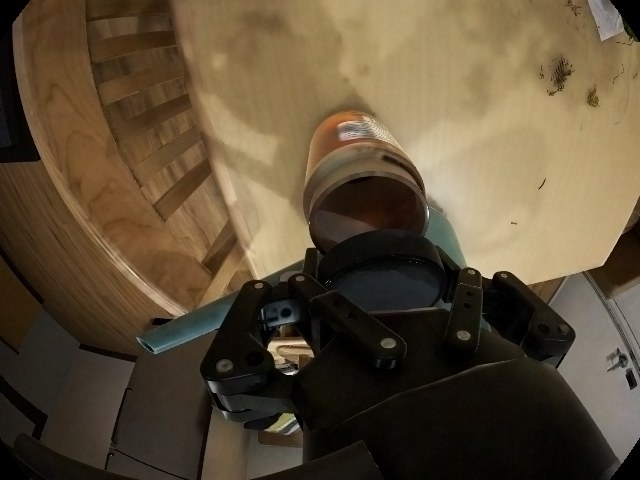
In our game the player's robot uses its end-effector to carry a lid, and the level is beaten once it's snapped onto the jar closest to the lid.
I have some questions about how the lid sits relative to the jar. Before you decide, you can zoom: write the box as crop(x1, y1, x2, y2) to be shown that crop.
crop(240, 120, 490, 370)
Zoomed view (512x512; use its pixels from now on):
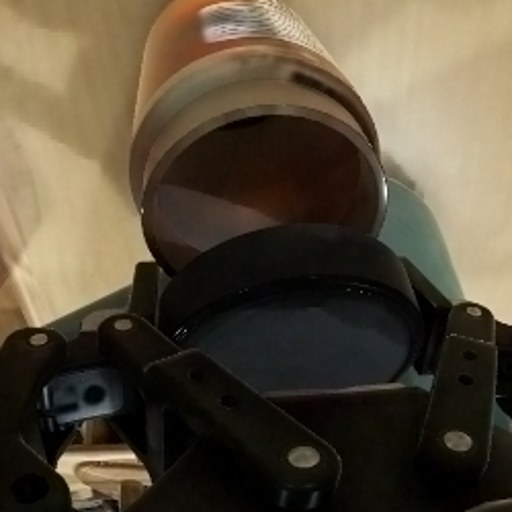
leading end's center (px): [284, 318]
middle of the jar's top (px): [267, 219]
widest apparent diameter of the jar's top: 251 px
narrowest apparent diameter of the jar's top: 201 px
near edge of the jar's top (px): [241, 106]
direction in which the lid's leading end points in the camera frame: [0.00, -0.70, 0.71]
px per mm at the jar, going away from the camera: 3.0
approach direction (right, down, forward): [0.02, -0.64, 0.77]
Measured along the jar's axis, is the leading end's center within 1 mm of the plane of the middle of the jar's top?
no
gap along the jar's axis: 8.3 mm
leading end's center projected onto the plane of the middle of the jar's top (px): [280, 297]
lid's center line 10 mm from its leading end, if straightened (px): [289, 345]
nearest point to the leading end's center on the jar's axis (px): [272, 239]
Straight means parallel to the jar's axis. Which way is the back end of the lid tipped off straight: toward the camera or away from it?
The back end is tipped away from the camera.
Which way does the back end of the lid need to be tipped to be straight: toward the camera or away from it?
The back end needs to be tipped toward the camera.
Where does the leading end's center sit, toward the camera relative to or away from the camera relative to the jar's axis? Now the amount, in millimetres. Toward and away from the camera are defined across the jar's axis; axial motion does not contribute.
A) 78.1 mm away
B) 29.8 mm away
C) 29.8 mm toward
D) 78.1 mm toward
B
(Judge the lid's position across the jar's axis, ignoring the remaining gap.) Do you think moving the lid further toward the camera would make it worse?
No
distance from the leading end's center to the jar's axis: 29.8 mm
